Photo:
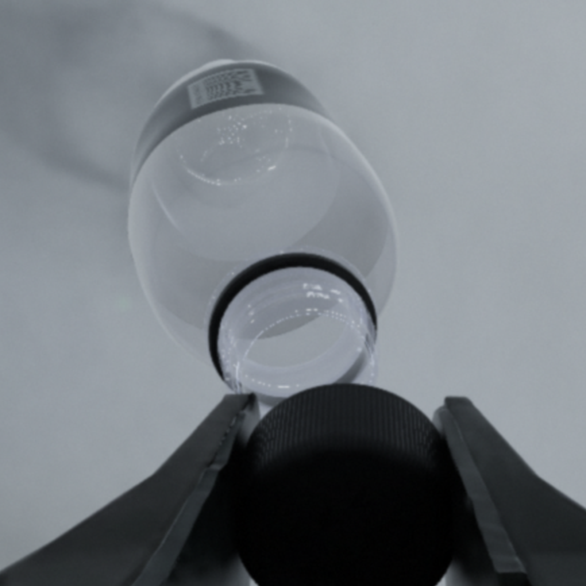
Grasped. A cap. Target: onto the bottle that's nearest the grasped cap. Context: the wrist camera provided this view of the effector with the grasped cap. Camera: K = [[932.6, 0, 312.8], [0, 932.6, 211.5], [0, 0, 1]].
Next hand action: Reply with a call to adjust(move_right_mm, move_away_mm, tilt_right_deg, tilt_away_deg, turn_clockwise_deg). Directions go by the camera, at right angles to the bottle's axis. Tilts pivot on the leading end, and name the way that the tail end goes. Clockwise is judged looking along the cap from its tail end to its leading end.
adjust(-1.1, -3.0, 11, 3, 0)
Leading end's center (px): (345, 473)
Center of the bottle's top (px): (306, 375)
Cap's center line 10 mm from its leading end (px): (345, 518)
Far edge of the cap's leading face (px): (371, 554)
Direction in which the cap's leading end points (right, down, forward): [0.04, -0.35, 0.94]
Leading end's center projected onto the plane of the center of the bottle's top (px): (317, 387)
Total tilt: 12°
